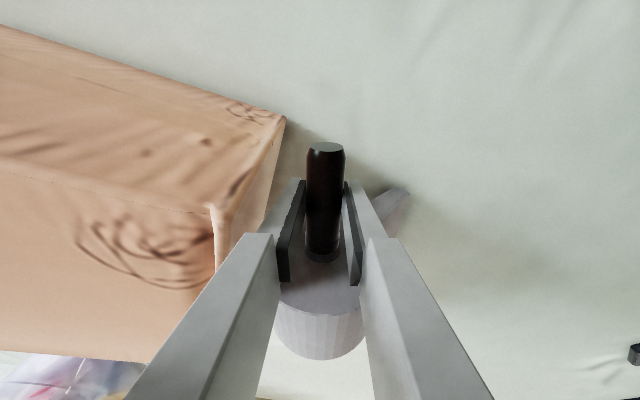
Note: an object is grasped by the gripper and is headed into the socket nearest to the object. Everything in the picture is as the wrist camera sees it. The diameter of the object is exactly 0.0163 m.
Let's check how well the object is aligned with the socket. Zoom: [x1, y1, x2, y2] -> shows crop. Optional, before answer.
[220, 80, 440, 300]
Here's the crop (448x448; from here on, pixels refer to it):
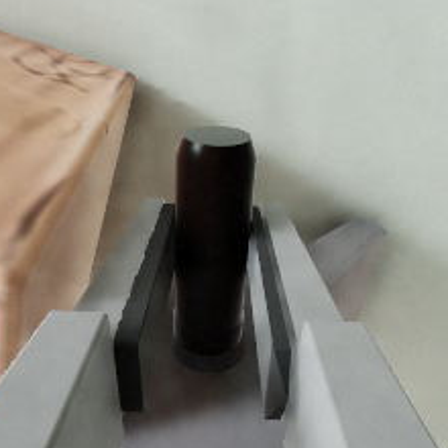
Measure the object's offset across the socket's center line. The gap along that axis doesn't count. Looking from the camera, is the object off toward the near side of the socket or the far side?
Near side
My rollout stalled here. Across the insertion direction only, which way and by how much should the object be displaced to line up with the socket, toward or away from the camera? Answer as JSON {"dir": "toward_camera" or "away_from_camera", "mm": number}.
{"dir": "away_from_camera", "mm": 3}
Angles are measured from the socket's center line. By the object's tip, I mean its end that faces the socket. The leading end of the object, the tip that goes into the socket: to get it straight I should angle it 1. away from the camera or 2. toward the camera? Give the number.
1
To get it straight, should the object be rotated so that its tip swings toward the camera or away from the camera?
Away from the camera
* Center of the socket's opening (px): [209, 341]
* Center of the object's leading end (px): [207, 329]
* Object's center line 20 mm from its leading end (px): [211, 261]
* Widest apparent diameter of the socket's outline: 77 px
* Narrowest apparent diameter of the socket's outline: 59 px
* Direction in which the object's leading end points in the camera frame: [-0.03, 0.84, 0.53]
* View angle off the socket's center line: 42°
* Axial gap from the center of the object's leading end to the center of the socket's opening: 8 mm
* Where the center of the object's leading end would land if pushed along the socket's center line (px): [207, 350]
